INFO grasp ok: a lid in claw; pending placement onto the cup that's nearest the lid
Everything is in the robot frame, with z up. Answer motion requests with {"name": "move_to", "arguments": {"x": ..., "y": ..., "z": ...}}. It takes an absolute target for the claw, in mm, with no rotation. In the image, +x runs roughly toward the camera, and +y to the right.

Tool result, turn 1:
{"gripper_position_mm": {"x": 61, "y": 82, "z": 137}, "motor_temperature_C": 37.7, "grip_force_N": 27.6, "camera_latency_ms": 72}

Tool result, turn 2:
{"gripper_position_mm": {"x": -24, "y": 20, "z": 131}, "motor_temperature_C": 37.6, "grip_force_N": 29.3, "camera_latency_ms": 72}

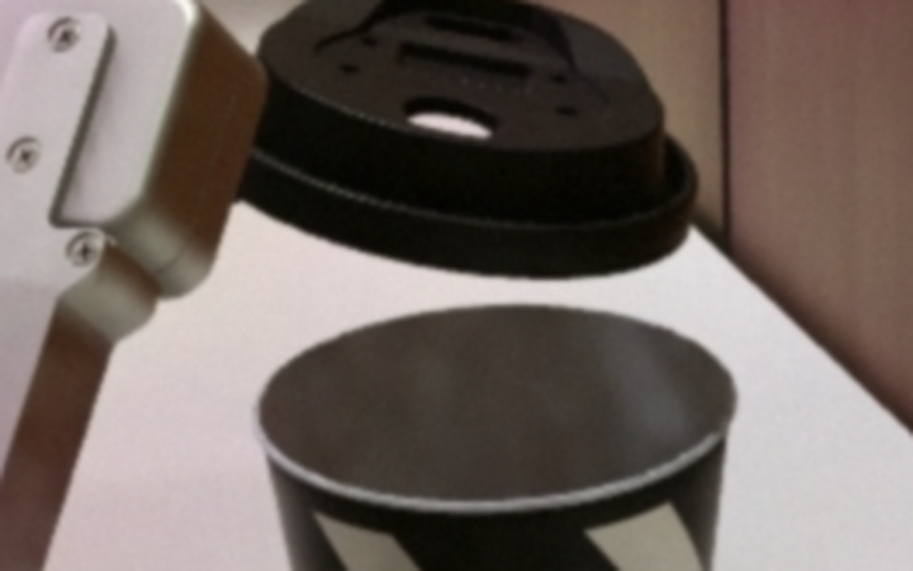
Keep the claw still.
{"name": "move_to", "arguments": {"x": -24, "y": 20, "z": 131}}
